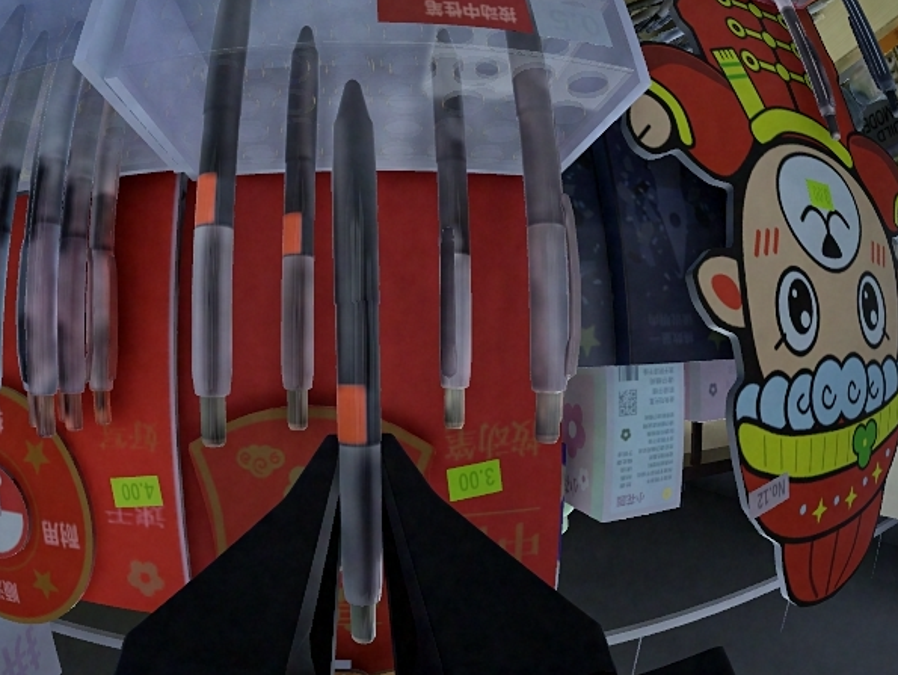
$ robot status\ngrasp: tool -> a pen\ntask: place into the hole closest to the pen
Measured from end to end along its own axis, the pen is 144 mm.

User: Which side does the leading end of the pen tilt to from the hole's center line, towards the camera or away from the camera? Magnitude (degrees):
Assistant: 3 deg towards

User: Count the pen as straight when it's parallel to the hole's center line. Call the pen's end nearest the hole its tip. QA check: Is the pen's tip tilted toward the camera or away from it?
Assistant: The tip is tilted 3° toward the camera.

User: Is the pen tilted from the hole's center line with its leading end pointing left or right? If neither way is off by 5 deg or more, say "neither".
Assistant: neither

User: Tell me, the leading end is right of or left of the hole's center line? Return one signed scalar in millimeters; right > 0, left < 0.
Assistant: 0.6

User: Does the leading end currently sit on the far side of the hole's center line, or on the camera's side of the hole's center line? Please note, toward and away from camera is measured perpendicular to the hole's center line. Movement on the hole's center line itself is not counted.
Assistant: camera's side

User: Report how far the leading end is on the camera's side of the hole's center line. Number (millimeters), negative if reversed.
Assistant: 2.2
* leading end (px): (352, 81)
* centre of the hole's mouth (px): (349, 69)
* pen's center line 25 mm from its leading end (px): (354, 167)
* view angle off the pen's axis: 57 deg
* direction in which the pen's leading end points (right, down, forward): [-0.02, -1.00, 0.05]
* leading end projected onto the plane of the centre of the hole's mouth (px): (352, 65)
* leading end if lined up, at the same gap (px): (349, 86)
